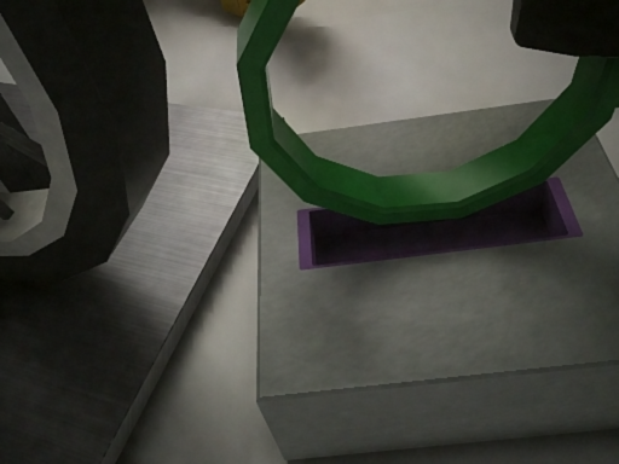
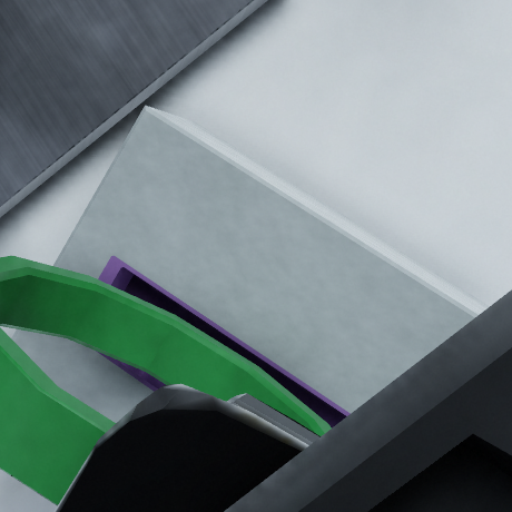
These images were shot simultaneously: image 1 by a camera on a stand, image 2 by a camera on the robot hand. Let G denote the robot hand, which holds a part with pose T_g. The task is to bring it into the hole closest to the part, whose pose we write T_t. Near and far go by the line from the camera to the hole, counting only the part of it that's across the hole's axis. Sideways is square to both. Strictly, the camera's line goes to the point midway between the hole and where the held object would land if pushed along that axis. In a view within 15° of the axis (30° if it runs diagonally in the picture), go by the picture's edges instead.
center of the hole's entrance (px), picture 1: (432, 222)
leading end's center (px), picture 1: (415, 203)
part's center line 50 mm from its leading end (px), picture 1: (437, 13)
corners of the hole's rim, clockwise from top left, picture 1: (308, 211), (547, 180), (569, 234), (312, 265)
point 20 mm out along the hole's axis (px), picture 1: (433, 164)
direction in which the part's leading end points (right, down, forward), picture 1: [0.05, 0.65, 0.76]
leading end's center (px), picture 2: (202, 365)
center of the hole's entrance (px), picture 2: (218, 381)
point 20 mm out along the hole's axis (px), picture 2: (189, 398)
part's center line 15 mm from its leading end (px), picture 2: (185, 380)
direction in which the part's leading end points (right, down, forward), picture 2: [0.15, -0.06, 0.99]
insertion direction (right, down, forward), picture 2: [0.23, -0.02, 0.97]
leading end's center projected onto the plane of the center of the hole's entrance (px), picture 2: (209, 362)
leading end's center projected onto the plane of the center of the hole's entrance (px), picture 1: (415, 217)
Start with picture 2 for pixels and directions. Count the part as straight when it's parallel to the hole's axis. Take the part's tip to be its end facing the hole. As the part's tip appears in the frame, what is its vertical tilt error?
Tip tilted up
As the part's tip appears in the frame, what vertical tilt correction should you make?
Tip tilted down
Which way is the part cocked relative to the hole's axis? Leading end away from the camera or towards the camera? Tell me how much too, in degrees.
away, 3°
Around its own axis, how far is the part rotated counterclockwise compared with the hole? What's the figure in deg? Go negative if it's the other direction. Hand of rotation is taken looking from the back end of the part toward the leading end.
1
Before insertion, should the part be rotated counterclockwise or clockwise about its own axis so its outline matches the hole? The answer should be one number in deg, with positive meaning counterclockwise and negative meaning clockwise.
-1
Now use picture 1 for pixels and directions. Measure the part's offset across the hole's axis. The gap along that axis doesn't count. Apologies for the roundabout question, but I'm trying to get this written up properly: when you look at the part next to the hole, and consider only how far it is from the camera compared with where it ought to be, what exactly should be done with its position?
Move it closer to the camera
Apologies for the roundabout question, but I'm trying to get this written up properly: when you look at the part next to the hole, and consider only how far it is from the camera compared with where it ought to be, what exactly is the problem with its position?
It's too far from the camera
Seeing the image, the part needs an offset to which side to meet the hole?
The right
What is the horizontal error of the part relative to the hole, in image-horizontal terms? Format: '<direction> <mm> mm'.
left 4.0 mm
